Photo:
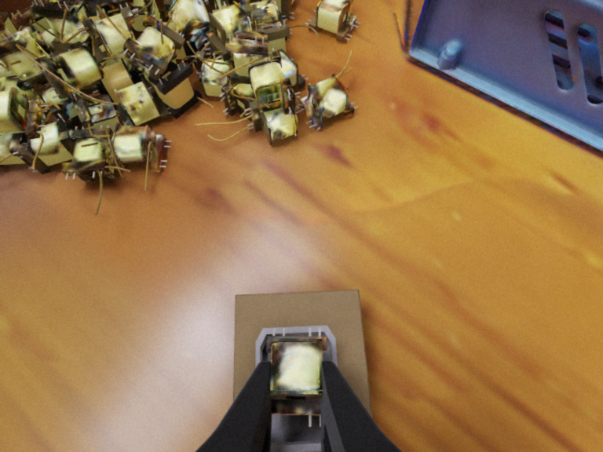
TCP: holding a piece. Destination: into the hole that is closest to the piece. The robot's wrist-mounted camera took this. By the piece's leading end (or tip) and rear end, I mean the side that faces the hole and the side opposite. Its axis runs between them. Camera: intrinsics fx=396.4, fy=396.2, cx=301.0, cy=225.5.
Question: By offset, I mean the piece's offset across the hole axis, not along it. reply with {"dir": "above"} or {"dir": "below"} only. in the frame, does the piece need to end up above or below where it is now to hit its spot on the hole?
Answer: {"dir": "below"}
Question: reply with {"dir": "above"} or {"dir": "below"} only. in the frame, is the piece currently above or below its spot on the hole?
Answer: {"dir": "above"}
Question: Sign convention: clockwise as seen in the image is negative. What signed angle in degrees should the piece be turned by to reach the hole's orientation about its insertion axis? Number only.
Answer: 3
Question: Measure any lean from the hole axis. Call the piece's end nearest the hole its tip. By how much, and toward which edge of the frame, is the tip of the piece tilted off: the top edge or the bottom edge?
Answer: 7° toward the bottom edge
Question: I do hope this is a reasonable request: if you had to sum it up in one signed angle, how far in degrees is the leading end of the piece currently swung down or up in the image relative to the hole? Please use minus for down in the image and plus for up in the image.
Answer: -7°
